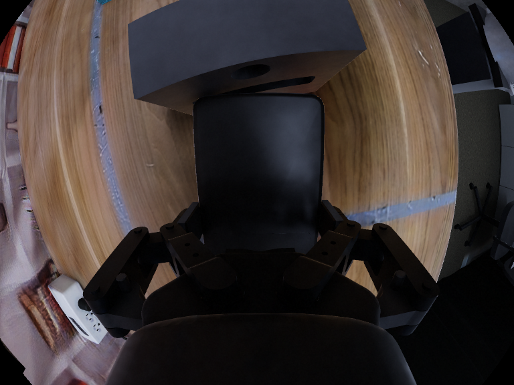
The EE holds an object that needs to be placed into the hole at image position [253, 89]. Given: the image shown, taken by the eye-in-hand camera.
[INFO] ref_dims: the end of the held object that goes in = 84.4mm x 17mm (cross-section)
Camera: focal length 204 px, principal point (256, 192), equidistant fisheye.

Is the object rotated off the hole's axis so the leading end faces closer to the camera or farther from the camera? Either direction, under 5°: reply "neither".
neither

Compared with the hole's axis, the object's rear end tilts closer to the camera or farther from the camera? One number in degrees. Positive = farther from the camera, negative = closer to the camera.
+1.1

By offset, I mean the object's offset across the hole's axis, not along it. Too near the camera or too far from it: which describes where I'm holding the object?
Too near the camera.

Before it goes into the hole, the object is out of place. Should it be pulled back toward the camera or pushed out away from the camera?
Pushed out
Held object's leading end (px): (258, 93)
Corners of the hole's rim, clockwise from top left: (190, 102), (317, 75), (310, 83), (199, 107)
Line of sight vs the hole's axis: 75.8°
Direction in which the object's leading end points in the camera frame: [-0.02, -0.96, -0.28]
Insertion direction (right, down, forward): [-0.21, -0.95, -0.25]
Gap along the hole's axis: 0.0074 m
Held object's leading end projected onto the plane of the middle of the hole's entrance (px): (255, 83)
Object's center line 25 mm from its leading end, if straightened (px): (266, 130)
